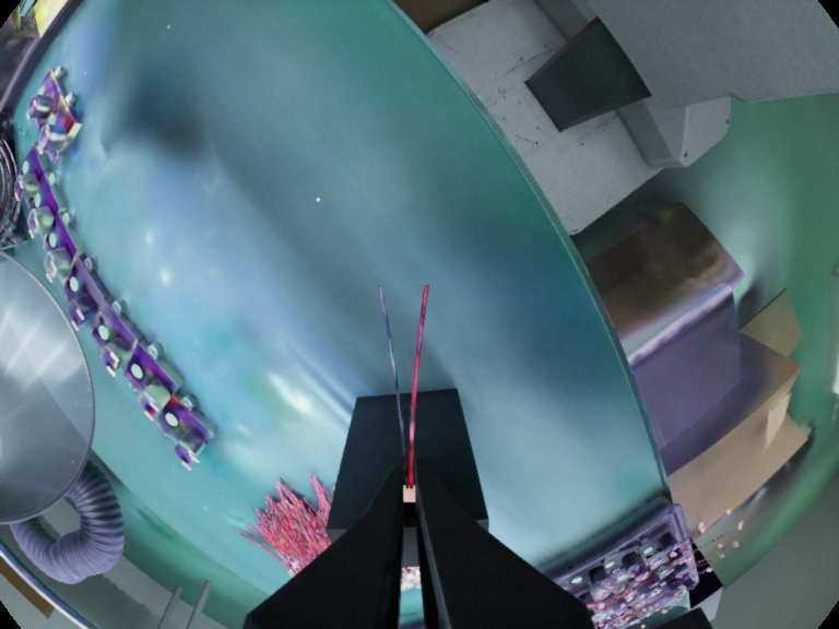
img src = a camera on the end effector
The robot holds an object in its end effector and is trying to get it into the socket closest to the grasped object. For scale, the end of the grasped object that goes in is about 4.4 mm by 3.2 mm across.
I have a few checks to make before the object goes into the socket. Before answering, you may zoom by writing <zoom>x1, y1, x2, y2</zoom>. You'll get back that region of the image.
<zoom>370, 440, 480, 550</zoom>
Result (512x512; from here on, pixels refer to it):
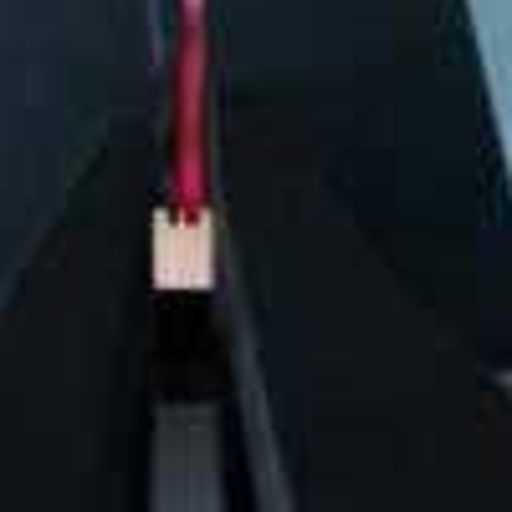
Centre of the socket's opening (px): [188, 325]
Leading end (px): [185, 275]
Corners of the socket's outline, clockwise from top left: [132, 294], [244, 286], [247, 357], [130, 365]
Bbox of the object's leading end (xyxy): [153, 260, 215, 291]
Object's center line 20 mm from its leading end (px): [180, 73]
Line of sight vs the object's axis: 43.2°
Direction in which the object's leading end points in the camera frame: [0.00, 0.96, 0.28]
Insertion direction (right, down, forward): [0.10, 0.95, 0.31]
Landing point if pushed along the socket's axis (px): [191, 308]

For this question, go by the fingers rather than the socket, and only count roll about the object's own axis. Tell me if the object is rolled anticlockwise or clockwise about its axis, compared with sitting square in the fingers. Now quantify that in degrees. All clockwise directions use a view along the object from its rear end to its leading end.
Can't tell exactly from this view: probably between 11.0° clockwise and 17.0° anticlockwise. A closer look or another angle would help.

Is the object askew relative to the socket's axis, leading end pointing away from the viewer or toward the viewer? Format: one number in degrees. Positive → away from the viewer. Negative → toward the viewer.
-0.5

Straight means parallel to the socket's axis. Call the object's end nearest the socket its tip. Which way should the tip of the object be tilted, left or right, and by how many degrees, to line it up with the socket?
Right, 5.8 degrees

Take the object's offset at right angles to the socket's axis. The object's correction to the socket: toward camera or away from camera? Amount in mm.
Toward camera, 1.7 mm.

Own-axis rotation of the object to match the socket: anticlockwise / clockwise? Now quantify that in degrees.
Can't tell exactly from this view: probably between 22.0° clockwise and 6.0° anticlockwise. A closer look or another angle would help.
